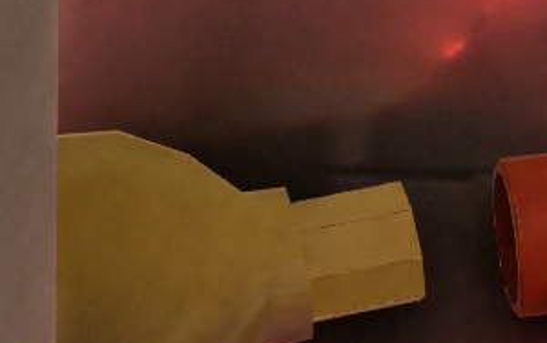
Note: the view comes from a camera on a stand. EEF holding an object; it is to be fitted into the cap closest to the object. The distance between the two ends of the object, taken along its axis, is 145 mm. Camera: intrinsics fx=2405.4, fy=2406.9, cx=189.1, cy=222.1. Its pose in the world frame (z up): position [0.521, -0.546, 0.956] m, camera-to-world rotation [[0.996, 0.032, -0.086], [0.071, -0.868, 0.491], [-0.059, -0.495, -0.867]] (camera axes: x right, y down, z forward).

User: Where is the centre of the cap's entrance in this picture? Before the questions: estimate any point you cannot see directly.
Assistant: (506, 238)

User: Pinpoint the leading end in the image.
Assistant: (410, 240)

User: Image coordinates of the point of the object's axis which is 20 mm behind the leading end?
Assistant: (256, 272)

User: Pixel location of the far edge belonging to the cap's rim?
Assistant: (497, 239)

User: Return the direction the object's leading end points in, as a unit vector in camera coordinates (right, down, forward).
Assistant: [0.98, -0.20, 0.05]

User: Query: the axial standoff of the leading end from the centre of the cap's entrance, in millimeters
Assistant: 12

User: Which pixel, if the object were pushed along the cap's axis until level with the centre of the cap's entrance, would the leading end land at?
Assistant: (506, 229)

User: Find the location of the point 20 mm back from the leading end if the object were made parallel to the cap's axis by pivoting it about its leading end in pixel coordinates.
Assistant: (253, 259)

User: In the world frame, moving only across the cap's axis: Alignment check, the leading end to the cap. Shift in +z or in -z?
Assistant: -z

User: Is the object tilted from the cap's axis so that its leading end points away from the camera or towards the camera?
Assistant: Away

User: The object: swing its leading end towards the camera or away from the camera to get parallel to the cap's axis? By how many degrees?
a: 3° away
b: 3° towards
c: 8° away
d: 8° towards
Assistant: b

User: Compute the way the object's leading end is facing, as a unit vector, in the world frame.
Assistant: [0.96, 0.27, -0.01]

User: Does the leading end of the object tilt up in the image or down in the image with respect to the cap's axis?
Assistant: Up

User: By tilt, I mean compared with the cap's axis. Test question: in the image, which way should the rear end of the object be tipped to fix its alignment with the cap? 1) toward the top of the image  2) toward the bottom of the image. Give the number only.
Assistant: 1
